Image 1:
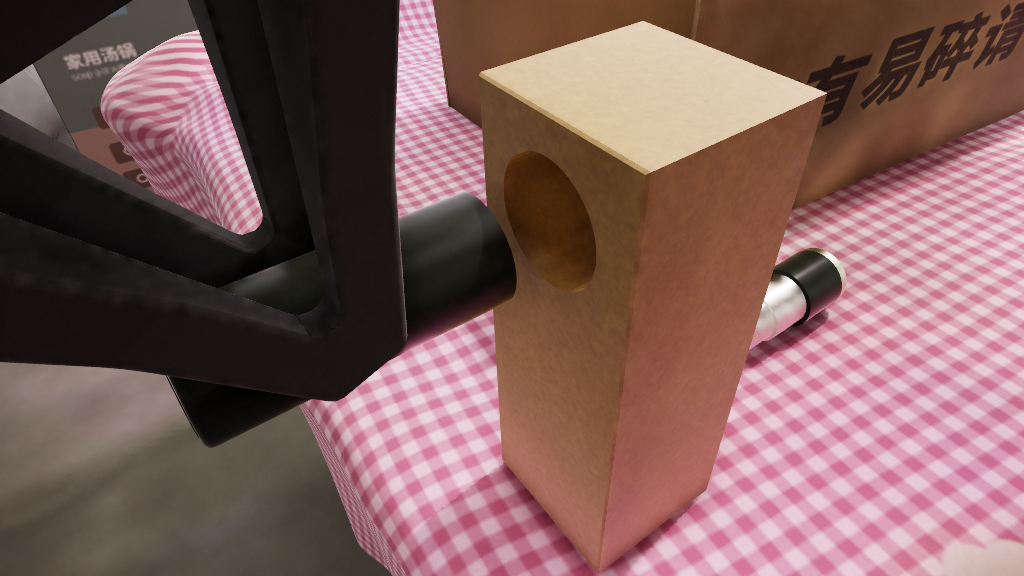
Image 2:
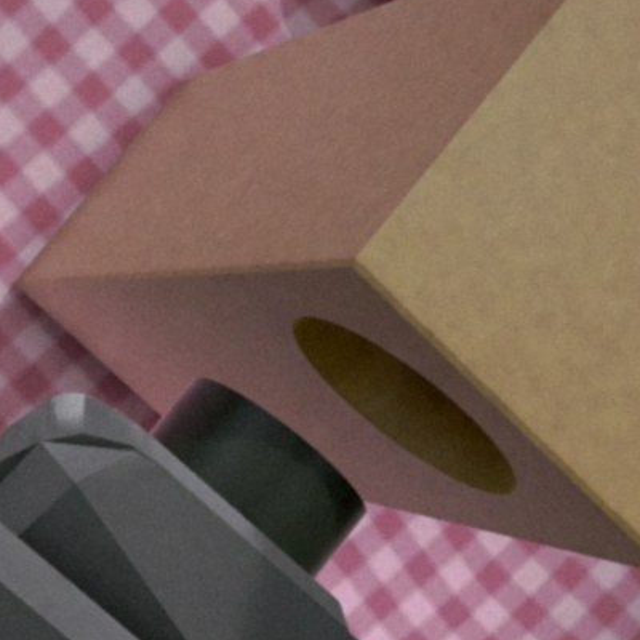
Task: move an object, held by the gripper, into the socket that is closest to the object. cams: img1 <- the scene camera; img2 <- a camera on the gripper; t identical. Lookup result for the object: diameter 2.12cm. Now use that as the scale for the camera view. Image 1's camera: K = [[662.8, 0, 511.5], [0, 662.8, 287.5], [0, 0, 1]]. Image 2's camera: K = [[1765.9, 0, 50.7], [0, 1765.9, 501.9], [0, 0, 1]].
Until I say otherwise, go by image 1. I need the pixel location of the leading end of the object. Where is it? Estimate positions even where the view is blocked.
[481, 248]
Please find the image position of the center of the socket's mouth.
[546, 223]
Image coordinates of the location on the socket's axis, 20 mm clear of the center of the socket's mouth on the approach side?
[449, 267]
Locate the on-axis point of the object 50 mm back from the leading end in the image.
[197, 374]
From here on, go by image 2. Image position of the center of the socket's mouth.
[401, 406]
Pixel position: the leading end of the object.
[277, 447]
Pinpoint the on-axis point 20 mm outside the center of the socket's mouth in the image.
[272, 567]
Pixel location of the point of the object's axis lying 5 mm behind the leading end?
[246, 487]
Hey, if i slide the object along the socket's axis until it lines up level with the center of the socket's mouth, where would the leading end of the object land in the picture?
[342, 367]
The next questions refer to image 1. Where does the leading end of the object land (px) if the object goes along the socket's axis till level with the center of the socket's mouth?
[527, 227]
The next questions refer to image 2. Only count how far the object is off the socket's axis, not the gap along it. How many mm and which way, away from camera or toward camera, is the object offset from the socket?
1.9 mm away from the camera.
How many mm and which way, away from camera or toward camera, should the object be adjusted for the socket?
1.9 mm toward the camera.
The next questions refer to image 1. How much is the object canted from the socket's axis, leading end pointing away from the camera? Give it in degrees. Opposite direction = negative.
0
